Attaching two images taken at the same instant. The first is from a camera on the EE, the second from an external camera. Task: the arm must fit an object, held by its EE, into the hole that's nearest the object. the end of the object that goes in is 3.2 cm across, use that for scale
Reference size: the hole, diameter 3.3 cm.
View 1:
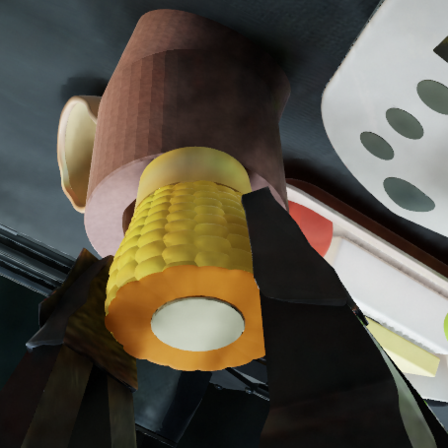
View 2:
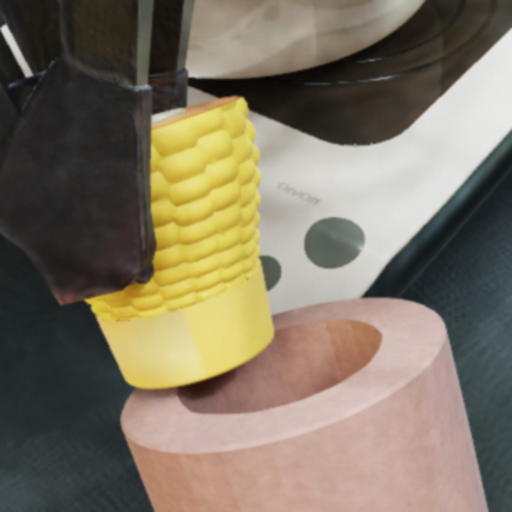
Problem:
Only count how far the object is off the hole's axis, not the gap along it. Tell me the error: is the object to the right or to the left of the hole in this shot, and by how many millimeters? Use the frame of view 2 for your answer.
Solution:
To the left, 11.7 millimeters
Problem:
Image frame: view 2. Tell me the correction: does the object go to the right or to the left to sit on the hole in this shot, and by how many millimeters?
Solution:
To the right, 11.7 millimeters
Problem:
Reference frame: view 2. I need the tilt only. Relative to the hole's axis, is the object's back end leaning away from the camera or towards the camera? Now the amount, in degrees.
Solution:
0°
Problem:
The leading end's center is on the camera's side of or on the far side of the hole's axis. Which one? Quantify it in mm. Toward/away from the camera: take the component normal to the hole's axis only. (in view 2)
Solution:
far side, 12.2 mm
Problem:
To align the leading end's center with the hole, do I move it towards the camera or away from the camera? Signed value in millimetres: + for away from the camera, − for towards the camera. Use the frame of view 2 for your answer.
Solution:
-12.2
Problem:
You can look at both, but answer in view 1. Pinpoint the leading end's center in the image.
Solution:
(194, 185)
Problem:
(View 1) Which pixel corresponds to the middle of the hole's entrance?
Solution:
(186, 227)
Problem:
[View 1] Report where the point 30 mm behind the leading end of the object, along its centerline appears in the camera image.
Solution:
(196, 287)
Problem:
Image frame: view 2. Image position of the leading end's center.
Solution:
(199, 356)
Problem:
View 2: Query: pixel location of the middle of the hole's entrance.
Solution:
(279, 363)
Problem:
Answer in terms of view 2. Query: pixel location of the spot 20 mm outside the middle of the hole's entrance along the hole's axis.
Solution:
(240, 242)
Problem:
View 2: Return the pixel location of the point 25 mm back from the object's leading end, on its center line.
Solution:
(154, 213)
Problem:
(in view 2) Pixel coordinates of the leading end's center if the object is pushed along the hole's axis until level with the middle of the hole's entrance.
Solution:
(202, 362)
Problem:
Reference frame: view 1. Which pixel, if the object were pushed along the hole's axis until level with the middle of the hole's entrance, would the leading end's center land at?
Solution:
(194, 181)
